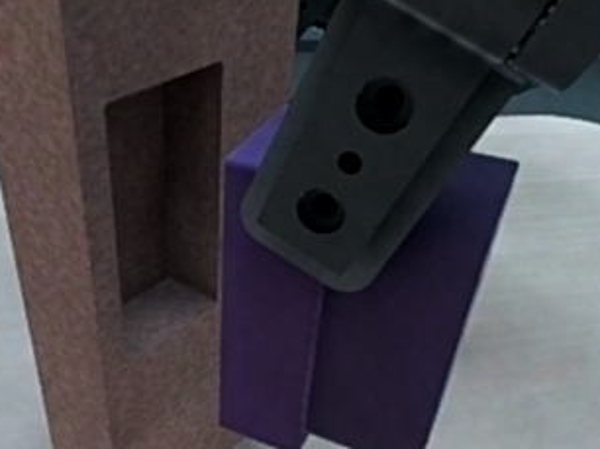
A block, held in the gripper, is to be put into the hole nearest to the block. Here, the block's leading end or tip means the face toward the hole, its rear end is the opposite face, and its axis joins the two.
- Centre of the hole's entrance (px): [171, 223]

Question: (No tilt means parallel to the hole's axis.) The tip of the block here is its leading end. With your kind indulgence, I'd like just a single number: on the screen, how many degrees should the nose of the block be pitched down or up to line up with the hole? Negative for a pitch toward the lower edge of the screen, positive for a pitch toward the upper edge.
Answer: +9°

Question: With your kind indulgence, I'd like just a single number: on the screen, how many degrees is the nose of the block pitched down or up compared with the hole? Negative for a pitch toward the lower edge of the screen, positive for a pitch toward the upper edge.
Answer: -9°

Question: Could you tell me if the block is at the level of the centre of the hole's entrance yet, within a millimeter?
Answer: No
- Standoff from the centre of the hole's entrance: 25.6 mm

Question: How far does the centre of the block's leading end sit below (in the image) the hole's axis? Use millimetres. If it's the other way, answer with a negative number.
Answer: 1.4

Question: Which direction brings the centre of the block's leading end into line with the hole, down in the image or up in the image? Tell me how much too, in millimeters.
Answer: 1.4 mm up

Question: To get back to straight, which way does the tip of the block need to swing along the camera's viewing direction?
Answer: Away from the camera

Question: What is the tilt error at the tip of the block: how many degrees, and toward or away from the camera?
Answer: 11° toward the camera
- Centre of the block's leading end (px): [255, 270]
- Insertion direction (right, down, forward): [-0.74, -0.42, 0.53]
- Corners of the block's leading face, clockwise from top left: [223, 159], [299, 90], [276, 341], [217, 428]
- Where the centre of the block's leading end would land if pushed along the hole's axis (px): [164, 227]
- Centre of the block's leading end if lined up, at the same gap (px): [262, 266]
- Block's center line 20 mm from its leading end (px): [352, 299]

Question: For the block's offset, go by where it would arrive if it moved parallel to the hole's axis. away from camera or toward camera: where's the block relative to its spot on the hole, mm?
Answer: toward camera, 1.8 mm

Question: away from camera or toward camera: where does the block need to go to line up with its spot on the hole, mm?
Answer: away from camera, 1.8 mm
